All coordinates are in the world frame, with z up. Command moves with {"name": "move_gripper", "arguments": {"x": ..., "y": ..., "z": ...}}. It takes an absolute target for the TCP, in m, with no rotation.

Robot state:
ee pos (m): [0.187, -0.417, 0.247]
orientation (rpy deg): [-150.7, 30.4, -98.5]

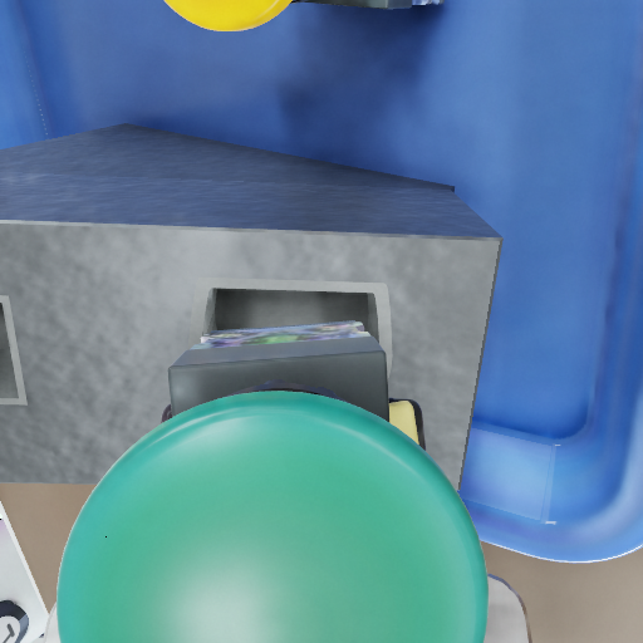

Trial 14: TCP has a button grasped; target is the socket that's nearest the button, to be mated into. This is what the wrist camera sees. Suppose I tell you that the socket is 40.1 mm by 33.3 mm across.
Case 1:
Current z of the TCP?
0.247 m
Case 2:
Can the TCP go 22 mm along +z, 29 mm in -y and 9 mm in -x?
{"name": "move_gripper", "arguments": {"x": 0.178, "y": -0.446, "z": 0.269}}
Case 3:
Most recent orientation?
[-150.7, 30.4, -98.5]
